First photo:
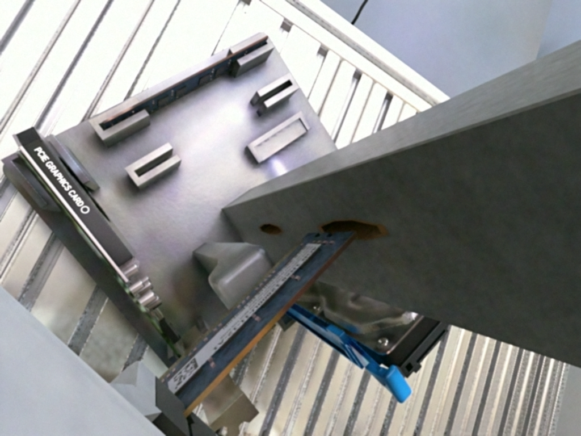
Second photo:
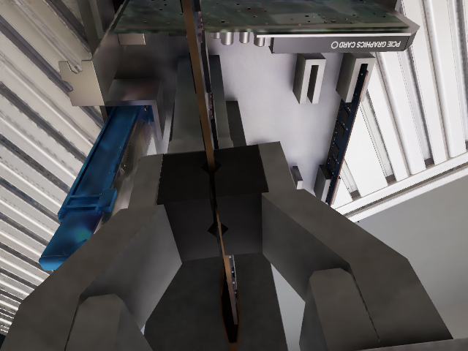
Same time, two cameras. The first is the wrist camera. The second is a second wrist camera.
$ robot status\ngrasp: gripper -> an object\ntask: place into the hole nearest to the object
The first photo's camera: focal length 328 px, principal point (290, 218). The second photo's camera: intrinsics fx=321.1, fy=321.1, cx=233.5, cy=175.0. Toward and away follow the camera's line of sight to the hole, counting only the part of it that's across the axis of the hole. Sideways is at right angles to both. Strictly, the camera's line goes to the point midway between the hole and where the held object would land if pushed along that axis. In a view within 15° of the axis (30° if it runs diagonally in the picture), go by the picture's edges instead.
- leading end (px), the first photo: (330, 233)
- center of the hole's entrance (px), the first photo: (346, 229)
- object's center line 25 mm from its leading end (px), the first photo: (274, 289)
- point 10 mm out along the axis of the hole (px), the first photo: (323, 248)
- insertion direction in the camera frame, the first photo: [0.76, -0.57, 0.31]
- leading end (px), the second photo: (232, 286)
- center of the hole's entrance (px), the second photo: (229, 299)
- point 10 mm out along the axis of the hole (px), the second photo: (230, 285)
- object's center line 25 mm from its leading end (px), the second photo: (227, 249)
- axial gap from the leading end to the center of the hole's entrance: 4.3 mm
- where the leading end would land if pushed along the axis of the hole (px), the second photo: (232, 291)
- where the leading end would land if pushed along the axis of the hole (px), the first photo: (339, 225)

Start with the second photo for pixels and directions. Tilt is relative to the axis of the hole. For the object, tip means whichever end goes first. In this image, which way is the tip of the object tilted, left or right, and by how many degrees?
Right, 4.7 degrees

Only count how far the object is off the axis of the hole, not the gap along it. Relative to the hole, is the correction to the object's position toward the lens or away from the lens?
Toward the lens

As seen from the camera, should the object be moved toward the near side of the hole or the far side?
near

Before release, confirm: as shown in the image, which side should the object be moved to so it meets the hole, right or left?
Left

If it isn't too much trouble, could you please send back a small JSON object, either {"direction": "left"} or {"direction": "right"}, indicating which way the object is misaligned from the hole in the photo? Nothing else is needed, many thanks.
{"direction": "right"}

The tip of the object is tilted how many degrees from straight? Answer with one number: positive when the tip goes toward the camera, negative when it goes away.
-2.8°

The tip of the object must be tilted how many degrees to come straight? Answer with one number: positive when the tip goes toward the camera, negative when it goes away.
+2.8°

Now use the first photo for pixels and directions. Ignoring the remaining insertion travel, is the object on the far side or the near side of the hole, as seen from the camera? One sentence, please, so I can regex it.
It is on the far side.
